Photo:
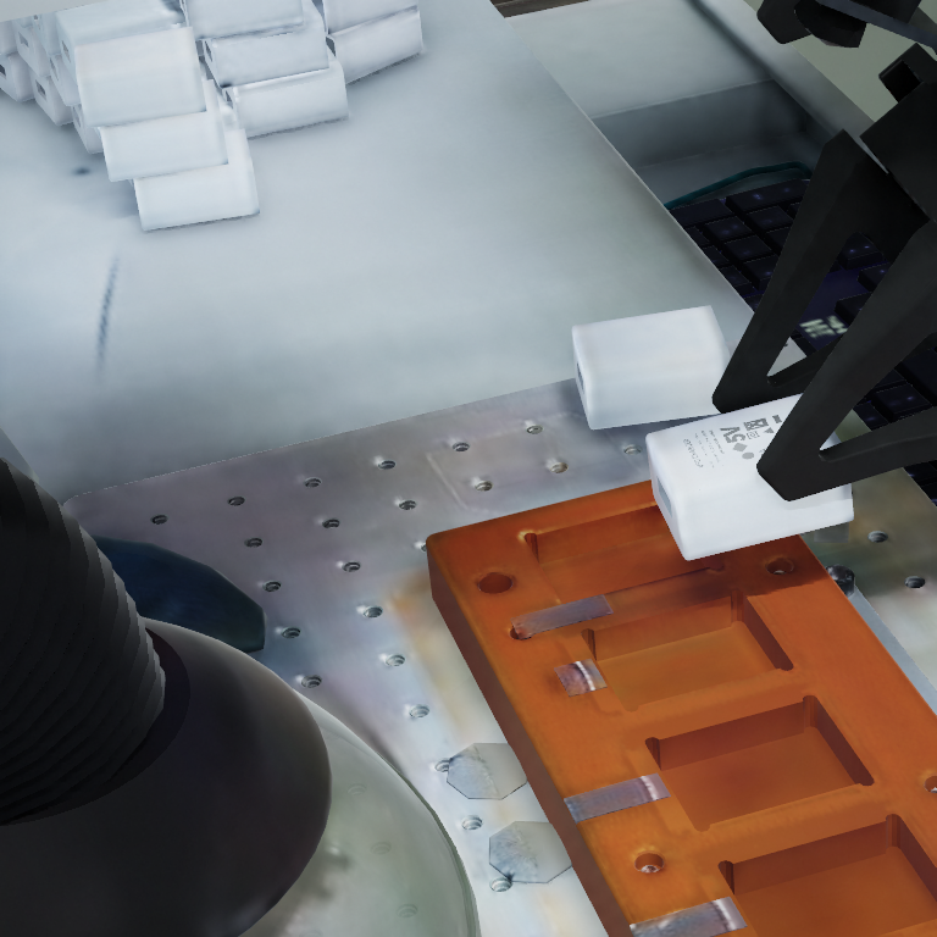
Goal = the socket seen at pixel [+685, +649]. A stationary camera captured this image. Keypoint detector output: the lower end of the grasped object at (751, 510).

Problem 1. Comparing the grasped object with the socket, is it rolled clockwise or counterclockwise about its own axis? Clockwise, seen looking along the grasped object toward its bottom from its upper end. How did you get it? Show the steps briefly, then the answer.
Across its bottom, its midline runs from (669, 531) to (833, 490)
Matched to the socket, that would run from (671, 535) to (830, 486)
So it's rolled about 5° clockwise
Answer: clockwise
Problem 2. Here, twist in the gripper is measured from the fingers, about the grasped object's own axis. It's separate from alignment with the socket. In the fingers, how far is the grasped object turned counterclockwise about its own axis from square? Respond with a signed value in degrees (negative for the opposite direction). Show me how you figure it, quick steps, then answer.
Across its bottom, its midline runs from (669, 531) to (833, 490)
Square in the fingers, that would run from (670, 533) to (832, 488)
So it's rolled about 2° clockwise
Answer: -2
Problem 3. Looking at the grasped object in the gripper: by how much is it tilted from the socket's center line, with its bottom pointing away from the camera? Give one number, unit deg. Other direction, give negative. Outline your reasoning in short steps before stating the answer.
If it were straight, the grasped object would be seen about 56° from end-on
It's seen about 54° from end-on
Its upper end leans 56 - 54 = 2° towards the camera, so its bottom points away from the camera
Answer: 2
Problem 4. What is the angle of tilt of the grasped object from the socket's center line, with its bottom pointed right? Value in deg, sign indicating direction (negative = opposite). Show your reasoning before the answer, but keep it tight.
Bottom at (751, 510)
20 mm back along its center line: (745, 449)
If it were straight, that would be at (749, 447)
The difference has a component of 3.9 px left
At about 3.83 px/mm, that's 3.9 / 3.83 = 1.0 mm
Its upper end leans asin(1.0 / 20) = 3° that way, so its bottom points right
Answer: 3
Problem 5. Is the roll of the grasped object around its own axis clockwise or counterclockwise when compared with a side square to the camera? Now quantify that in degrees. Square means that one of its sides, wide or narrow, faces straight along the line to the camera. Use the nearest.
14° counterclockwise
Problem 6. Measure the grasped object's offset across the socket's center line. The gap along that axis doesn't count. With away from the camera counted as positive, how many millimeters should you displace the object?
-24.0 mm
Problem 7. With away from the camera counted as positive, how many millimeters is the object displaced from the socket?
24.0 mm
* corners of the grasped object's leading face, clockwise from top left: (653, 498), (813, 458), (853, 524), (686, 565)
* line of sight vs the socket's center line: 53°
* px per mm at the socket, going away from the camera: 2.3
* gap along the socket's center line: 27.2 mm
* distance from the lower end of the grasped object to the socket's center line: 30.7 mm
